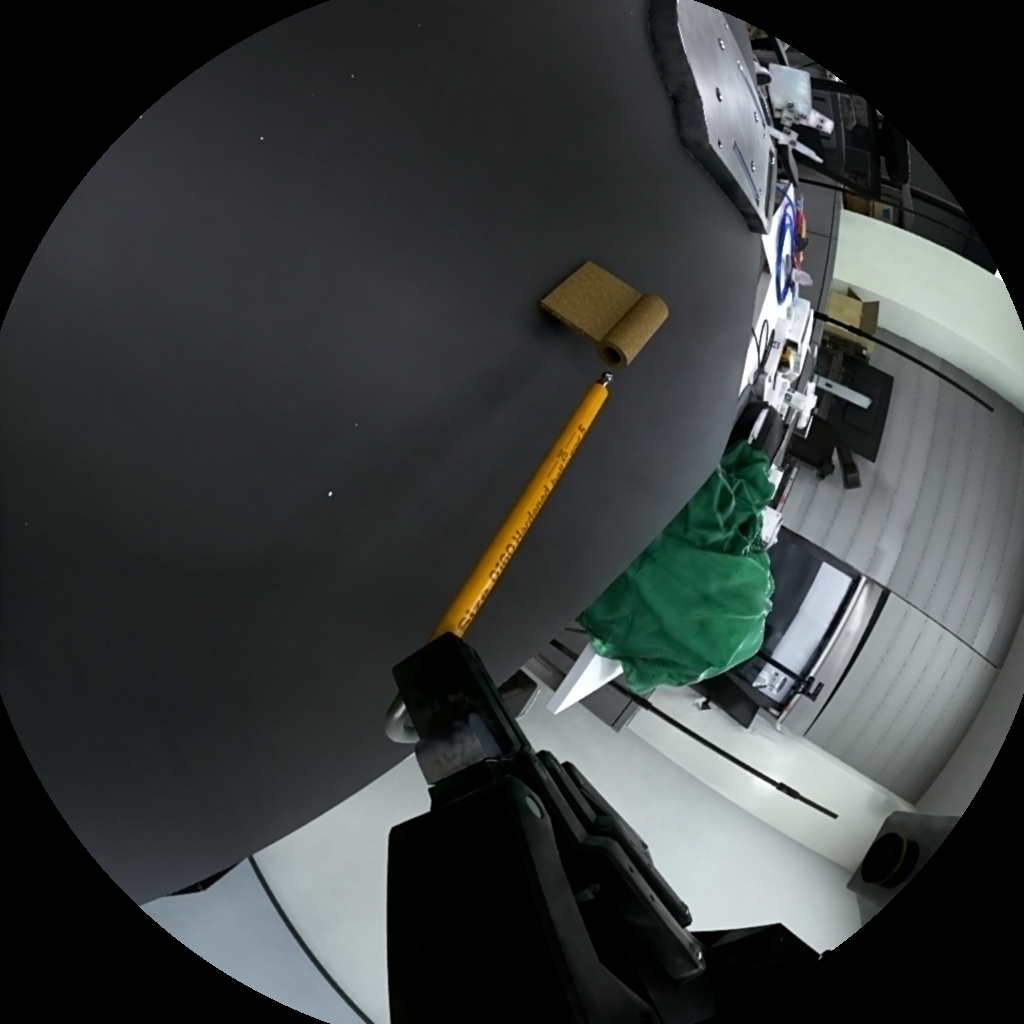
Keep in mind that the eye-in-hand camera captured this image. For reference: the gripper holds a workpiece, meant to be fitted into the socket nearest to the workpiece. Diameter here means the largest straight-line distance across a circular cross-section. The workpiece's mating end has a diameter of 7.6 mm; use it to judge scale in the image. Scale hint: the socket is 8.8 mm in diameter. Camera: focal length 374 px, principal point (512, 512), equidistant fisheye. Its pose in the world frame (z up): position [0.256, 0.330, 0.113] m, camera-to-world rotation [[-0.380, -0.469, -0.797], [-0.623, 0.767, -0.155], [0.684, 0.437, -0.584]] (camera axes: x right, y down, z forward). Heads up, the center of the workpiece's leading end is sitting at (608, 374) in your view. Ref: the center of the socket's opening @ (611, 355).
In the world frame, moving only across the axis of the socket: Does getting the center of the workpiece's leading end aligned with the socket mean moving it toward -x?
no
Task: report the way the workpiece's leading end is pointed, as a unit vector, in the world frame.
[-0.11, -0.97, -0.21]
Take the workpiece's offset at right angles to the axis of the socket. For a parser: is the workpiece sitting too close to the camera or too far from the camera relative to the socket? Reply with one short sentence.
It is too far from the camera.
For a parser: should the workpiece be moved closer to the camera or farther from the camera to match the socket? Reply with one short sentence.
It should be moved closer to the camera.
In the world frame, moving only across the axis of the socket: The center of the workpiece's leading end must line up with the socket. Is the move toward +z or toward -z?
+z
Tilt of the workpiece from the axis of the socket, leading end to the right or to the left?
left
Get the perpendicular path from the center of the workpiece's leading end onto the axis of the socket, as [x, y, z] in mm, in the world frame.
[8.9, 0.0, 1.6]
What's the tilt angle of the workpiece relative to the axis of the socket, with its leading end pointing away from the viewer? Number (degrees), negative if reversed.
+13
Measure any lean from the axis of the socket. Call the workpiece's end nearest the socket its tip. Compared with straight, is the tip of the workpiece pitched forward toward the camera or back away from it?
The tip is pitched back away from the camera.
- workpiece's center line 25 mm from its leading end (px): (586, 411)
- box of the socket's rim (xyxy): [602, 346, 620, 363]
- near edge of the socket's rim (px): (615, 350)
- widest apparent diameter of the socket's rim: 21 px
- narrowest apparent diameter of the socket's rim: 12 px
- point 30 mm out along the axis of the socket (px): (570, 403)
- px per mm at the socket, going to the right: 2.5
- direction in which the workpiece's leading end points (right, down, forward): [0.50, -0.79, 0.36]
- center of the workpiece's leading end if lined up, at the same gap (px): (607, 359)
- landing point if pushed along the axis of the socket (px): (612, 370)
